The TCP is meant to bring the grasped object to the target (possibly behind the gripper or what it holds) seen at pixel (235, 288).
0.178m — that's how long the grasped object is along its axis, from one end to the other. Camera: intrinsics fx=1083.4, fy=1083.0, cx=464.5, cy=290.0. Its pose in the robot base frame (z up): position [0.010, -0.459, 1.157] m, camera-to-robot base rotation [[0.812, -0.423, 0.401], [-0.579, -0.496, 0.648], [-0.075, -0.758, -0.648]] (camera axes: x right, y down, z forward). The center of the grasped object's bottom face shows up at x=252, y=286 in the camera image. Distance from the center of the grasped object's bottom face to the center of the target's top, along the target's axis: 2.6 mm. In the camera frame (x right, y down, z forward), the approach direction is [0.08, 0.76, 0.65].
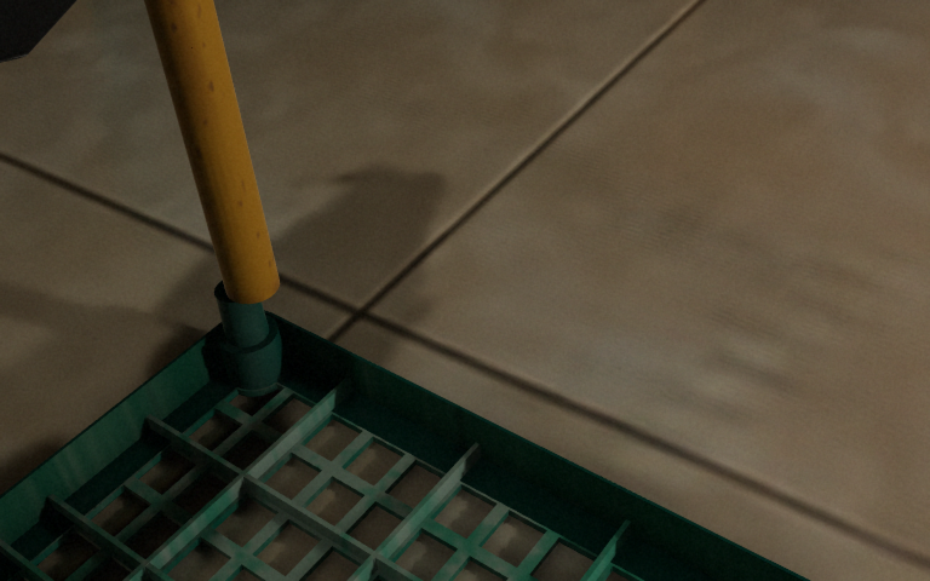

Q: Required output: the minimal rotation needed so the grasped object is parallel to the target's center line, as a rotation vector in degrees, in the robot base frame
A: [0, 0, 0]
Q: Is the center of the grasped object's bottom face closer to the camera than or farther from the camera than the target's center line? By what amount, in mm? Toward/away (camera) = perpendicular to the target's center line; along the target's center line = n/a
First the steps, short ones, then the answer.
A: Lower end at x=252, y=286, target at x=235, y=288
Gap along the axis ≈ 2.6 mm
Pushed straight on, it lands at x=254, y=291
Its miss has a component of 7.9 px closer to the camera
Scale that way ≈ 1.7 px/mm
Offset = 7.9 / 1.7 = 4.6 mm
Answer: 4.6 mm closer
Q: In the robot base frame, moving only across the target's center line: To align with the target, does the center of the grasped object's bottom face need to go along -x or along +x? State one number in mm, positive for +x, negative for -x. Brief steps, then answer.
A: Move right ≈ -6.3 mm, along [0.96, -0.30, 0.00]
Move farther from the camera ≈ 4.7 mm, along [0.30, 0.96, 0.00]
x: -6.3 × 0.96 + 4.7 × 0.3 = -4.6 mm
Answer: -4.6
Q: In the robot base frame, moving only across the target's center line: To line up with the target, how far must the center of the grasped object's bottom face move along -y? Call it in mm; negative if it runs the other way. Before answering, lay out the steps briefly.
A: Move right ≈ -6.3 mm, along [0.96, -0.30, 0.00]
Move farther from the camera ≈ 4.7 mm, along [0.30, 0.96, 0.00]
y: -6.3 × -0.3 + 4.7 × 0.96 = 6.4 mm
Answer: -6.4
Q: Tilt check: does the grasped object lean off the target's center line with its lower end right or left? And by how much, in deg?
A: 0°
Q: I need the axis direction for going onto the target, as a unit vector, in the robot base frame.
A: [0.00, 0.00, -1.00]
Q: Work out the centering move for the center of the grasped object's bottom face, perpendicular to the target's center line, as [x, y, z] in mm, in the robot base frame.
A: [-4.7, 6.3, 0.0]
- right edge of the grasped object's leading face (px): x=279, y=279
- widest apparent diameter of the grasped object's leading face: 55 px
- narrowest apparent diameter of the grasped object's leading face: 33 px
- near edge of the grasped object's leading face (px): x=257, y=302
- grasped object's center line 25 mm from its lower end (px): x=238, y=231
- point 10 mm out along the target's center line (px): x=229, y=267
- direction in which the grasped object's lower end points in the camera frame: [0.07, 0.76, 0.65]
